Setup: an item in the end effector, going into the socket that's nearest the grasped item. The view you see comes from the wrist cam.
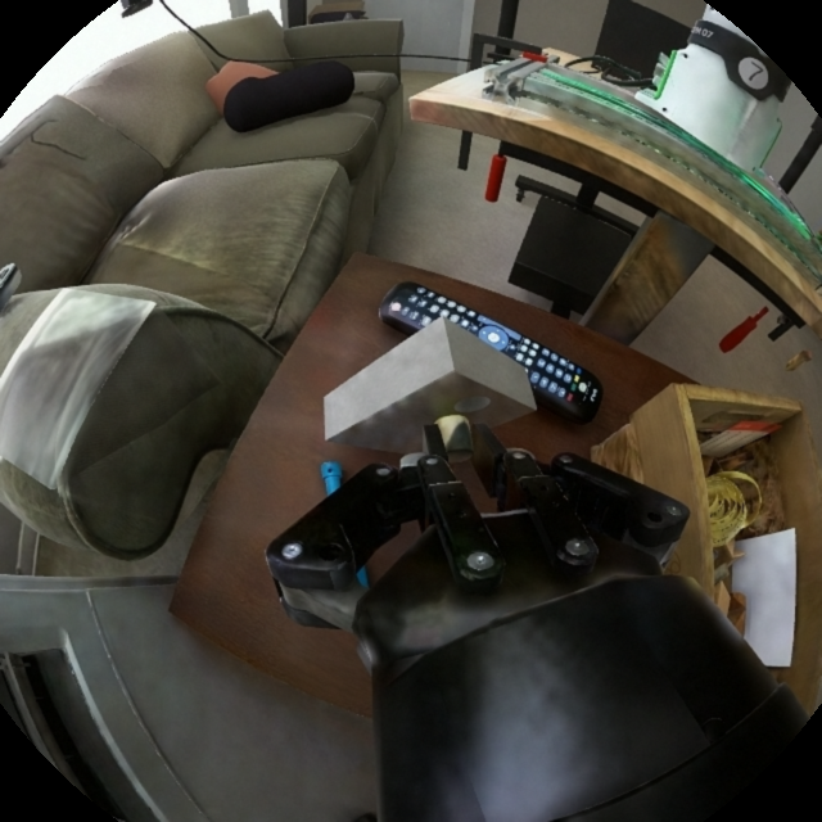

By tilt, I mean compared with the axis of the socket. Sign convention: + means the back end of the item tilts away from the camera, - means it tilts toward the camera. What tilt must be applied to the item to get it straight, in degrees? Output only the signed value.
+6.5
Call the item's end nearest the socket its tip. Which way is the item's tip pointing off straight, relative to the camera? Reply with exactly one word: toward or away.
away
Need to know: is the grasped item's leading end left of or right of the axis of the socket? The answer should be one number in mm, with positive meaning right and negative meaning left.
-12.7
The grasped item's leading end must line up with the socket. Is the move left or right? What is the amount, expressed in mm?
Right, 12.7 mm
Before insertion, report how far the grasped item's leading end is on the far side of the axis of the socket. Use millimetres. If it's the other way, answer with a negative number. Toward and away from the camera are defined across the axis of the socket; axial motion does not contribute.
2.2
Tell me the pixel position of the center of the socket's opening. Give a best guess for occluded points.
(472, 404)
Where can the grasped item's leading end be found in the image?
(450, 422)
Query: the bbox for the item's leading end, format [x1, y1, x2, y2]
[433, 413, 468, 430]
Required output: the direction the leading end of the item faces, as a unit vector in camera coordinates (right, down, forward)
[-0.08, -0.87, 0.48]
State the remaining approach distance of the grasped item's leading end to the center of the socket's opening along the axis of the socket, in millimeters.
6.6 mm
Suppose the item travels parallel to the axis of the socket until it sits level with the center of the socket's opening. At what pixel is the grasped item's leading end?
(448, 410)
